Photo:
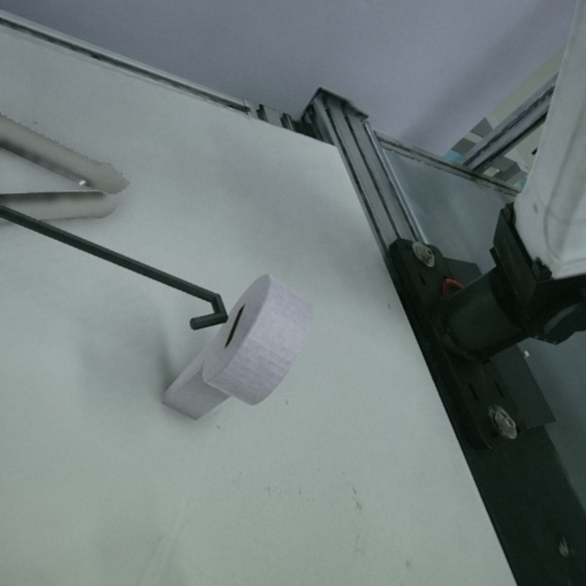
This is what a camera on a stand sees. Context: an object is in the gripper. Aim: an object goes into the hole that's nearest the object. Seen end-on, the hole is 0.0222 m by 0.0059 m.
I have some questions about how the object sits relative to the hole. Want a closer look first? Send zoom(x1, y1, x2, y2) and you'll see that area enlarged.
zoom(60, 140, 300, 380)
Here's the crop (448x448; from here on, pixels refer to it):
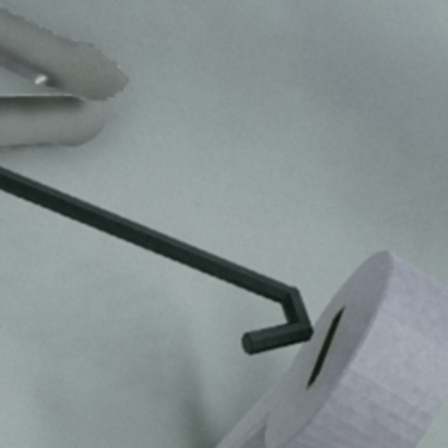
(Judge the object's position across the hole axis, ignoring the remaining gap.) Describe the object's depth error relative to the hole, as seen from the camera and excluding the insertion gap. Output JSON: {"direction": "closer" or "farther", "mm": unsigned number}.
{"direction": "closer", "mm": 3.0}
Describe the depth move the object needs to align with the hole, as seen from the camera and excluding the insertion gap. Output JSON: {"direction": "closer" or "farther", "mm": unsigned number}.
{"direction": "farther", "mm": 3.0}
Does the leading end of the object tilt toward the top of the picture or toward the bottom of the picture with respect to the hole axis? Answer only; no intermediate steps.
up
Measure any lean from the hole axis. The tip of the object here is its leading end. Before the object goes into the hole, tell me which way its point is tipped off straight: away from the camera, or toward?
Toward
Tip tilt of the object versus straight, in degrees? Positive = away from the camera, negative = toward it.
-6°
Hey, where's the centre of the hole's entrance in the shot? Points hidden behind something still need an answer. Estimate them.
[325, 346]
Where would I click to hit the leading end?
[313, 334]
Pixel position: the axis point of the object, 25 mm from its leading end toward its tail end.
[203, 290]
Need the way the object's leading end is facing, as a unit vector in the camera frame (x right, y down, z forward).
[0.90, 0.39, 0.19]
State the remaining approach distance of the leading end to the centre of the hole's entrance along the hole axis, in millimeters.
4.4 mm
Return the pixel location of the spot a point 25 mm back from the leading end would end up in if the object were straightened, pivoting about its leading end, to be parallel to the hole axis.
[211, 274]
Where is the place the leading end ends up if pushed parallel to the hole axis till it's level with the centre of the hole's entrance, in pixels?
[330, 344]
